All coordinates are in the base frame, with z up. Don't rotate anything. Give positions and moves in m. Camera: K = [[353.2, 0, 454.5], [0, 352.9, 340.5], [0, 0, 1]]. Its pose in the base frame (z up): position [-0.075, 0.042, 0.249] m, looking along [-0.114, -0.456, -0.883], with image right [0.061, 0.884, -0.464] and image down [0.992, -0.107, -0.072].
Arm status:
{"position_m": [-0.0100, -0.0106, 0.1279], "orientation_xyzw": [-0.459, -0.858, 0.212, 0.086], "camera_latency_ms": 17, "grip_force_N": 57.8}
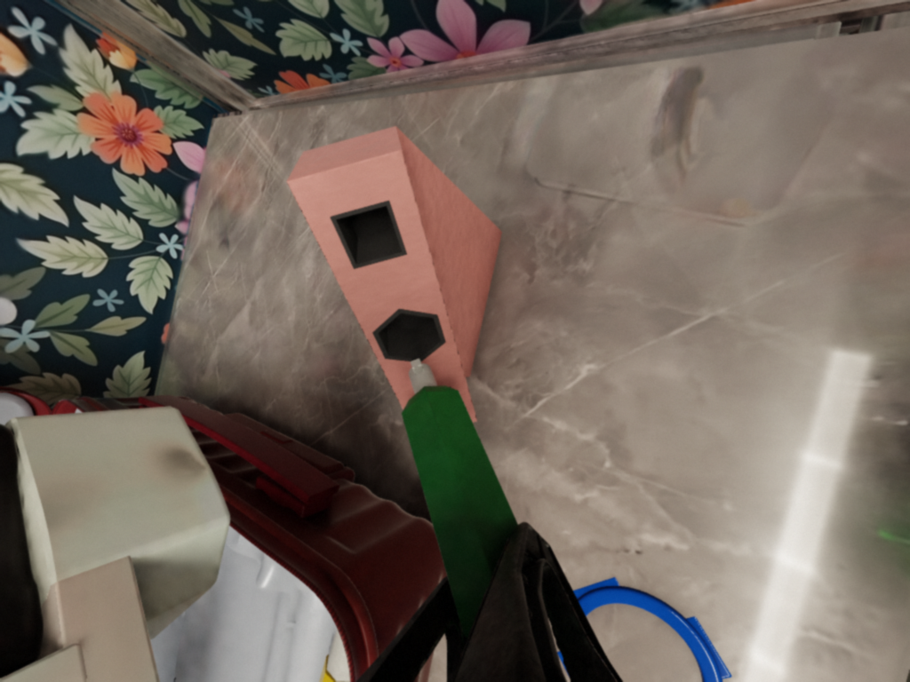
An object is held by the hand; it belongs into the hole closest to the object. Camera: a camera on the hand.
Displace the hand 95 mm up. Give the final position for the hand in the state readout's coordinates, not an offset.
[-0.0100, -0.0106, 0.2229]
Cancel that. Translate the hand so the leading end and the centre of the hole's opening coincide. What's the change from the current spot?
[-0.0167, 0.0023, 0.0103]
